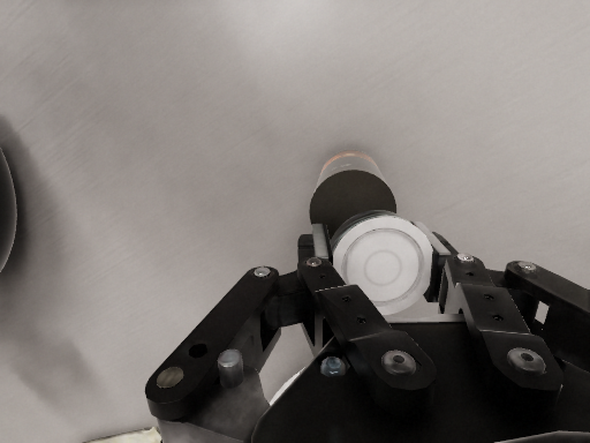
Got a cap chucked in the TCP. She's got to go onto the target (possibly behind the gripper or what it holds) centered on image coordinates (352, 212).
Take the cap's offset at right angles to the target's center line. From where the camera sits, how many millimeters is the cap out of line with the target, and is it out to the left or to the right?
7.0 mm, to the right
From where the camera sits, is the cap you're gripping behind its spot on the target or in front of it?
Behind
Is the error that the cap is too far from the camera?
Yes
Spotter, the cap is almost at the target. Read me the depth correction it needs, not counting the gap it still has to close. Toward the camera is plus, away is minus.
+14.6 mm
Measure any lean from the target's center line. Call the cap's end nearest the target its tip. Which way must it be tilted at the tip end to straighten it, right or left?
right
